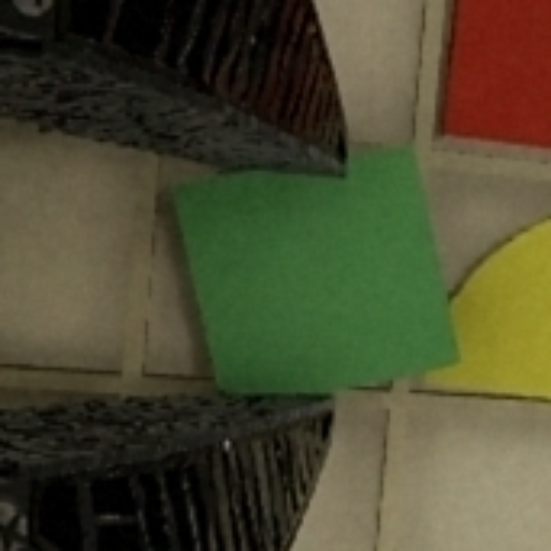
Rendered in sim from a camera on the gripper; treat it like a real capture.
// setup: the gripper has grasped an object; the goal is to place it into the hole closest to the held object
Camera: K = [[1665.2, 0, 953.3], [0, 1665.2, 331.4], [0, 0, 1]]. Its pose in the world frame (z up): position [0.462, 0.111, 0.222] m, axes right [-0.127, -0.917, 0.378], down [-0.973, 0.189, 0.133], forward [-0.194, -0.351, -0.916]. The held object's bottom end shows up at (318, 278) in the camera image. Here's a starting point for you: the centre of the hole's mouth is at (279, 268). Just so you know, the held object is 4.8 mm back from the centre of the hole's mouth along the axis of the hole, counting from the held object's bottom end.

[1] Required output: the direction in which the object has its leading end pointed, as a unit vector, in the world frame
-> [-0.11, 0.06, -0.99]

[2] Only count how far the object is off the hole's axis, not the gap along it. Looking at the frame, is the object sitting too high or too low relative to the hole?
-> Too low

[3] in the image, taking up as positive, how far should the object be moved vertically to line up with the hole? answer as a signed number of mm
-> +0.8 mm

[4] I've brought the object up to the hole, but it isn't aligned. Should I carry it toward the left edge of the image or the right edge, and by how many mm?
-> The left edge, 4.2 mm

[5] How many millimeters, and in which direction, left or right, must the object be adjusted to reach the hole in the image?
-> 4.2 mm, left

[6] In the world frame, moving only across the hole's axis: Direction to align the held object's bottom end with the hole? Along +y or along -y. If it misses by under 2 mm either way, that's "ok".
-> +y

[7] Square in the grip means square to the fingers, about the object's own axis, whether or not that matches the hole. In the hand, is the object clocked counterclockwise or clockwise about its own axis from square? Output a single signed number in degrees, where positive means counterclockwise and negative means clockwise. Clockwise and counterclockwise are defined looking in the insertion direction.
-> 15.0

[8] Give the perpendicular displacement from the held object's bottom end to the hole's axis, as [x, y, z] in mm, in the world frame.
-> [1.4, 4.0, 0.0]

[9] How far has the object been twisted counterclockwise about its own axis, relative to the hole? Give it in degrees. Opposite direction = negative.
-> 16.6

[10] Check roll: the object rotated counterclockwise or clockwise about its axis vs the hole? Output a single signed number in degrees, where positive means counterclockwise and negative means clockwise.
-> 16.6
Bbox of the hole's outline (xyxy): [140, 135, 413, 393]
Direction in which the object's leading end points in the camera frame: [-0.42, -0.02, 0.91]
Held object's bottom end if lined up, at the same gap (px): (280, 272)
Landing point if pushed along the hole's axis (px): (317, 273)
